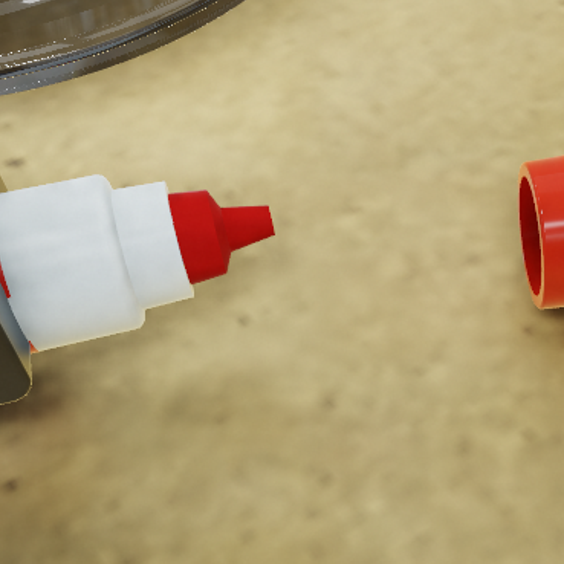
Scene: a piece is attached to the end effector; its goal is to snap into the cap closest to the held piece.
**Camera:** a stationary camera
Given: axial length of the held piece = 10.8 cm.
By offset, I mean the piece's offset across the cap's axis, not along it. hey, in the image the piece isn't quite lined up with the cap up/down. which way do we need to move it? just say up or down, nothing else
down
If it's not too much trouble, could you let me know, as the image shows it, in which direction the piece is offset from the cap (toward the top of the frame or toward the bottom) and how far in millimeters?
Toward the top of the frame, 5.4 mm
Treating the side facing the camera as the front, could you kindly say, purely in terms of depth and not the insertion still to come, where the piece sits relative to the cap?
In front of it
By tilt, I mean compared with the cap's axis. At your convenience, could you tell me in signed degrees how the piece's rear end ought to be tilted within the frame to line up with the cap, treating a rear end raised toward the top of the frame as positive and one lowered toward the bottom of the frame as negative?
+5°
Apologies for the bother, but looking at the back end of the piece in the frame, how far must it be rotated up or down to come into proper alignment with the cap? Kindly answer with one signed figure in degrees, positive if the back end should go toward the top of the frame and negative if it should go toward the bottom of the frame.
+5°
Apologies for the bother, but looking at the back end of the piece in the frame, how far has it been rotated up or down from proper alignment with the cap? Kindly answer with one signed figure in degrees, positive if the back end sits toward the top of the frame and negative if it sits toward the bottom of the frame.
-5°
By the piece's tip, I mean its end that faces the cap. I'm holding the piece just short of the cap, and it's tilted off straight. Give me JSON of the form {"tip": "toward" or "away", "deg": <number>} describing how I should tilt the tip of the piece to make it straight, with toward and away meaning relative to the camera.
{"tip": "toward", "deg": 5}
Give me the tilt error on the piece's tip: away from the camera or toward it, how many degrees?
Away from the camera, 5°
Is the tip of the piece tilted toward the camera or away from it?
away
